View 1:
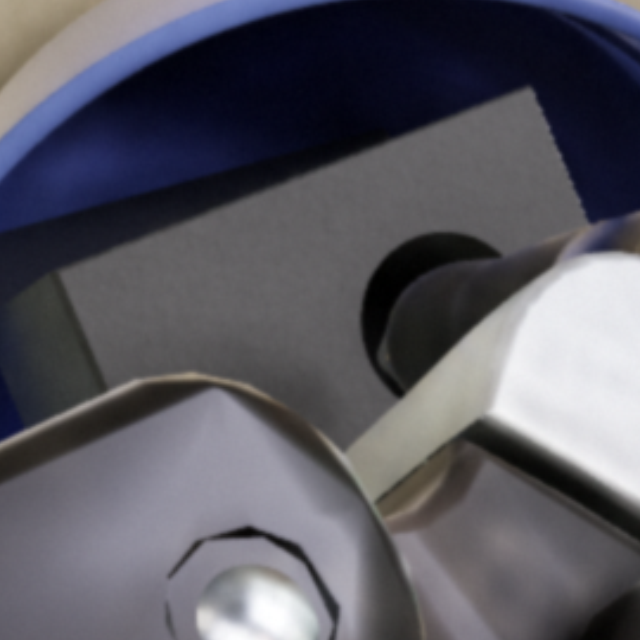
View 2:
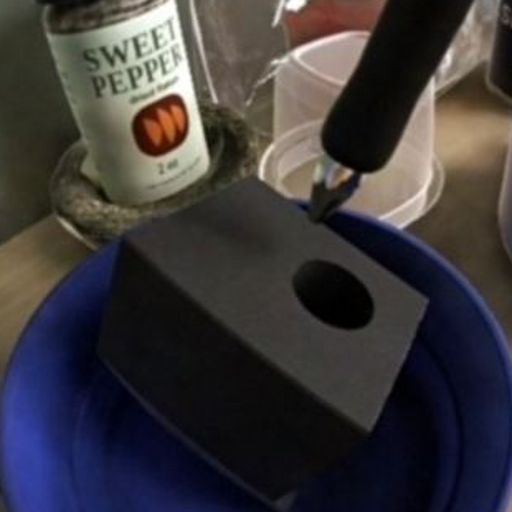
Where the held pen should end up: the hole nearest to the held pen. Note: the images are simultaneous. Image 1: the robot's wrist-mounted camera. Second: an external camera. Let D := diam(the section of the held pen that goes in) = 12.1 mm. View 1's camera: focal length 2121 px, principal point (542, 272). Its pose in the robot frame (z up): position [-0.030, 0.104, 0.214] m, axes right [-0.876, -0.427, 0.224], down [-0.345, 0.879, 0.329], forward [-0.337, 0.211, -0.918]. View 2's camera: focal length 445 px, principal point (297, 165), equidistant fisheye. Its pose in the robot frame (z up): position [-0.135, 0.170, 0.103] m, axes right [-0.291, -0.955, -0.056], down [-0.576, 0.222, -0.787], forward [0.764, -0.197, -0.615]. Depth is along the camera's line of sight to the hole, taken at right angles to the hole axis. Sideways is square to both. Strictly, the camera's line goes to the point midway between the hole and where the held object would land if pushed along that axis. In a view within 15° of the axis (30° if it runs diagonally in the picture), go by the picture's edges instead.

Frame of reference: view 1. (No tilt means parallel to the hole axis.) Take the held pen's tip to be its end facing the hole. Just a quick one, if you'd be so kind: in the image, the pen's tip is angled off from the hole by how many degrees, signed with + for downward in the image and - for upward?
-2°

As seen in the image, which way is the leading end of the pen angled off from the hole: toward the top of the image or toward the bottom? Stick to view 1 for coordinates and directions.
top

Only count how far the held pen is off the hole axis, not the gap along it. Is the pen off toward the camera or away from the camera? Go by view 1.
toward the camera

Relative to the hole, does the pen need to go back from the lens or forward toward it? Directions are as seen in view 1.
Back from the lens, 10.2 mm.

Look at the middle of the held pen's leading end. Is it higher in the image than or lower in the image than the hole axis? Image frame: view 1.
lower

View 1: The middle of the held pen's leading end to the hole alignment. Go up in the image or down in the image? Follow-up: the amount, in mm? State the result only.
up, 1.2 mm

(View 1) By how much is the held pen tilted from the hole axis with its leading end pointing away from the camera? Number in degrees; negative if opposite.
1
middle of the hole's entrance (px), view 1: (449, 324)
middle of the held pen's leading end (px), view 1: (392, 356)
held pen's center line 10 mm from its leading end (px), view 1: (433, 347)
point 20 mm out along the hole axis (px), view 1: (536, 295)
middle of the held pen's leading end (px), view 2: (314, 219)
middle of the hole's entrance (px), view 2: (334, 293)
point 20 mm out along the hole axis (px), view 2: (390, 212)
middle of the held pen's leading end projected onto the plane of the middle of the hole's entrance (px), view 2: (290, 260)
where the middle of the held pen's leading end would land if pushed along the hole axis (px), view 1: (352, 368)

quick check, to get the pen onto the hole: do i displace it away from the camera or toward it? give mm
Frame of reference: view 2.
toward the camera, 0.9 mm

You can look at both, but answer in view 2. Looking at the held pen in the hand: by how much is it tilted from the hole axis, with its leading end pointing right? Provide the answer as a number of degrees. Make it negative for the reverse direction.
1
